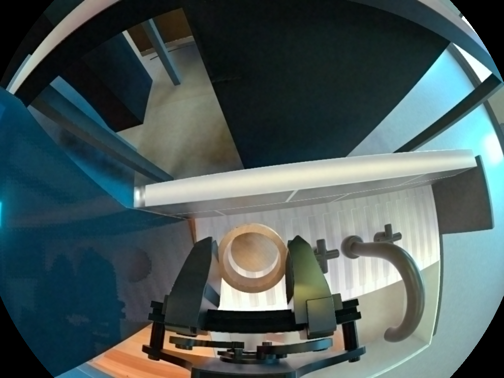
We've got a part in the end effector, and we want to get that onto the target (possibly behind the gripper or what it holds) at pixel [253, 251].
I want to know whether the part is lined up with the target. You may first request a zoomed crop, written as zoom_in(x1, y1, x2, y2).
zoom_in(200, 200, 310, 310)
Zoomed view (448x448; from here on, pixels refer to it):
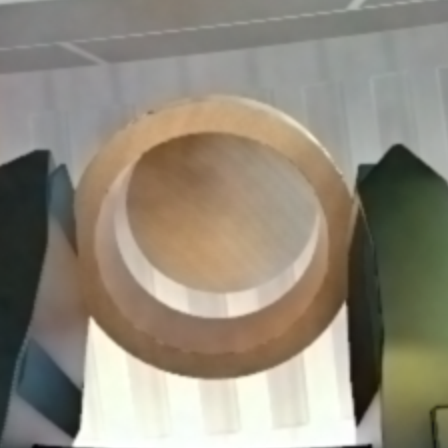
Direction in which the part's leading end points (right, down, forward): [0.05, 0.12, 0.99]
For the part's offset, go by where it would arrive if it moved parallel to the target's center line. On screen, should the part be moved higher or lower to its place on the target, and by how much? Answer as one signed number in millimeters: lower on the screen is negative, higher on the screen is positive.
-1 mm
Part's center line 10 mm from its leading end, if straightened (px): (213, 231)
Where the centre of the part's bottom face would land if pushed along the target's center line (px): (222, 204)
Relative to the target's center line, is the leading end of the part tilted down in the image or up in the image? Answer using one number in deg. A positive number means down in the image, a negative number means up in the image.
-6
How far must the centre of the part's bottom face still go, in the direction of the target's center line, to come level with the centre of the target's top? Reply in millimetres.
Hard to tell when looking along the axis: about 27 to 43 mm. A look from the side would help.
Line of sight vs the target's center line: 7°
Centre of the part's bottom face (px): (216, 222)
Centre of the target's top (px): (216, 211)
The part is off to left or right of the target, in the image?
Right
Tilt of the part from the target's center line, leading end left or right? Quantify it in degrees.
0°
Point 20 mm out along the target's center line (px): (212, 224)
